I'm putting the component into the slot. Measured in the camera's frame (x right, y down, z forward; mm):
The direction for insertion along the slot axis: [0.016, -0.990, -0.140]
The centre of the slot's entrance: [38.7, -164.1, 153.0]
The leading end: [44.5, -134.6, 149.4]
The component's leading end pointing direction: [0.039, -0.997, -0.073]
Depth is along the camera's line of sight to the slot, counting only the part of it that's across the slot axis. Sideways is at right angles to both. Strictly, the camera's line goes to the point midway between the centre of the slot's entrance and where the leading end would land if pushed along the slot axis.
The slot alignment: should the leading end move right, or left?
Left
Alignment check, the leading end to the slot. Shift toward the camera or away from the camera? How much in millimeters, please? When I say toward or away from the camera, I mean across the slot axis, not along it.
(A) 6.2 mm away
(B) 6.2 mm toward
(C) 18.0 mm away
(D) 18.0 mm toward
A
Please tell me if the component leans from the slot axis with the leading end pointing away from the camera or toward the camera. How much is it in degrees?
4° away
